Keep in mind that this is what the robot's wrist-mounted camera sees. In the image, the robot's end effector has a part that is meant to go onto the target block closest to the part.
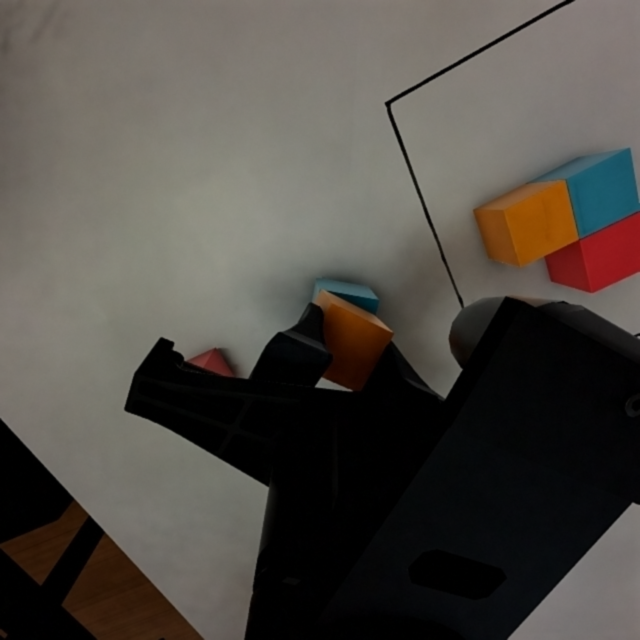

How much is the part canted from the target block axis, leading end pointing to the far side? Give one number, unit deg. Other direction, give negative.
+1

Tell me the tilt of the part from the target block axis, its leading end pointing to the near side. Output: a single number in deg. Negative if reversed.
-1

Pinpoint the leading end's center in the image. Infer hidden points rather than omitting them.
[334, 328]

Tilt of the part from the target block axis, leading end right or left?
left

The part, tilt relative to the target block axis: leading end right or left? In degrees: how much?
4 degrees left

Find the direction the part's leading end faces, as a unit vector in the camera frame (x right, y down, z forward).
[-0.12, -0.27, 0.96]

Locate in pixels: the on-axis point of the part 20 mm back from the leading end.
[339, 338]

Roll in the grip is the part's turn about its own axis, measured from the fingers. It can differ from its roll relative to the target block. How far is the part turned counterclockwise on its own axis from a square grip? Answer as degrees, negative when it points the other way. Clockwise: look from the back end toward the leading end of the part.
-1

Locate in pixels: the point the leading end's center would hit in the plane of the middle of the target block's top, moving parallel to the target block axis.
[333, 327]

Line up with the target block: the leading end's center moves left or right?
right

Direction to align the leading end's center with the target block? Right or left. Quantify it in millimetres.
7 mm right

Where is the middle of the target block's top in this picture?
[343, 323]

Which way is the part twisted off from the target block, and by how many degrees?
Clockwise, 17°

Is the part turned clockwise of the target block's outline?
Yes.
